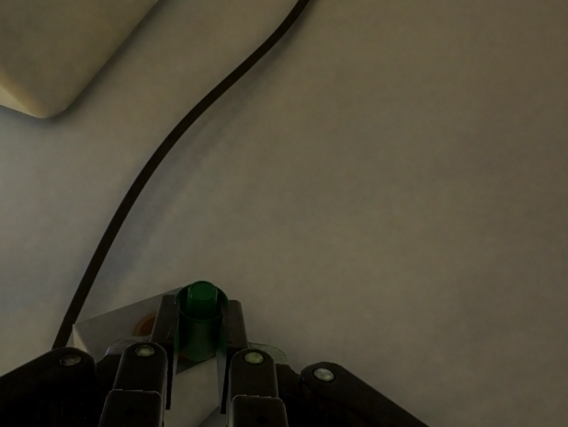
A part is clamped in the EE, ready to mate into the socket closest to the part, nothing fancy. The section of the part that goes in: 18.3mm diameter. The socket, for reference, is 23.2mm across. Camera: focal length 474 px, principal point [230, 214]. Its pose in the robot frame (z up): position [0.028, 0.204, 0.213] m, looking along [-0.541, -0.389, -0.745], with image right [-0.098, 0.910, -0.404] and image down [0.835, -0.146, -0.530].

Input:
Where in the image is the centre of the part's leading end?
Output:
[197, 343]
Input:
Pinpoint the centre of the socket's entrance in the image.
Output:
[169, 335]
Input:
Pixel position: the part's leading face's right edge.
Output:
[219, 344]
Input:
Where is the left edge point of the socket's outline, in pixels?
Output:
[138, 333]
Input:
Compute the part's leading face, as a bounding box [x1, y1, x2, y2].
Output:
[176, 327, 218, 361]
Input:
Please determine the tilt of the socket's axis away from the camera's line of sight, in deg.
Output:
45°
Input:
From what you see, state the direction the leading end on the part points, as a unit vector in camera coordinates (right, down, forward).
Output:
[-0.10, 0.81, 0.57]
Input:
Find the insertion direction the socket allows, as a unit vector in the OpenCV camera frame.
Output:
[-0.11, 0.85, 0.51]
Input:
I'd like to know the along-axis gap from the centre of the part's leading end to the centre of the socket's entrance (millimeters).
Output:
3.0 mm
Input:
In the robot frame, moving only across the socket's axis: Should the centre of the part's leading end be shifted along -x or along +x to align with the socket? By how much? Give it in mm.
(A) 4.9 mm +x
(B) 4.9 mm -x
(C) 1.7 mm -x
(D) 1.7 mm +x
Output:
B
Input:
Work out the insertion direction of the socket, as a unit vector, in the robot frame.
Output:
[0.45, -0.42, -0.79]
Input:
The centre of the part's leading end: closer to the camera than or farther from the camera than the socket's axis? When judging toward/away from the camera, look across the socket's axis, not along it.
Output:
Closer
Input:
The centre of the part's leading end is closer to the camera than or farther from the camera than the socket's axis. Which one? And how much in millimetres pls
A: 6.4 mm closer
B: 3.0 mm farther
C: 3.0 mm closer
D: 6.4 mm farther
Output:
A
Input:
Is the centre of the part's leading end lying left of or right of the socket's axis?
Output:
Right
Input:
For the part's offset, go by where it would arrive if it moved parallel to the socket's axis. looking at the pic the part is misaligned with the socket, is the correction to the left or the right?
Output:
to the left
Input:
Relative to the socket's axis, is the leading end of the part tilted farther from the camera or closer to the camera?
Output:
Farther
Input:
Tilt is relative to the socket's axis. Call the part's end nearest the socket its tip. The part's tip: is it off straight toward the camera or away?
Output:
Away, by 4°.
